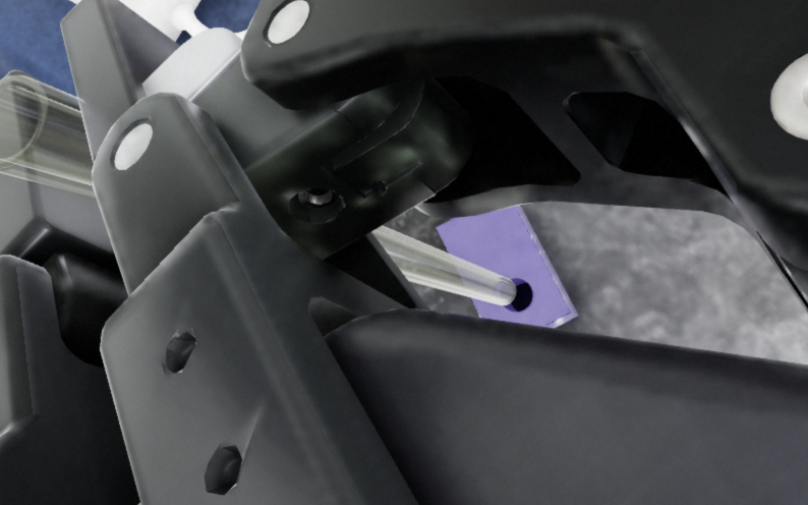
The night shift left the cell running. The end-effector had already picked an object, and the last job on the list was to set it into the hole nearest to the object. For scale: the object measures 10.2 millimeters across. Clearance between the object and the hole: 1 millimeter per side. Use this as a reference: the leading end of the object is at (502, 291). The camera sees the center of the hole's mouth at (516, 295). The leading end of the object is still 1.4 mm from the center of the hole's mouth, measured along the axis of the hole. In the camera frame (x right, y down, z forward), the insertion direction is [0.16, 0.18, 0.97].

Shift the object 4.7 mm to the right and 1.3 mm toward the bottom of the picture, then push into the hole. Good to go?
No. Tilt the object's tail end 5° to the right, pivoting on its leading end. Then make that move, and guide it straight in.
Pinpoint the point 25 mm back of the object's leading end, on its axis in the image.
(484, 285)
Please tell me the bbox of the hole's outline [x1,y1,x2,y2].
[499, 278, 532, 311]
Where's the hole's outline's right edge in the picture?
(532, 294)
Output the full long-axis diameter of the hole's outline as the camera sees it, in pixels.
34 px
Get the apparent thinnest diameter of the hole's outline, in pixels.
33 px
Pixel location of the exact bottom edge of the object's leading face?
(502, 305)
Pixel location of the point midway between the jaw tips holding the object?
(106, 90)
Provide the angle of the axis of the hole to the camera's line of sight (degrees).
9°
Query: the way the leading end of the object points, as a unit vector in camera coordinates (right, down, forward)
[0.24, 0.21, 0.95]
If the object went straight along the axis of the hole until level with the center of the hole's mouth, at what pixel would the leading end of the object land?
(503, 291)
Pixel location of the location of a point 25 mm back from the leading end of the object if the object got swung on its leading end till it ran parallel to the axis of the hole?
(490, 287)
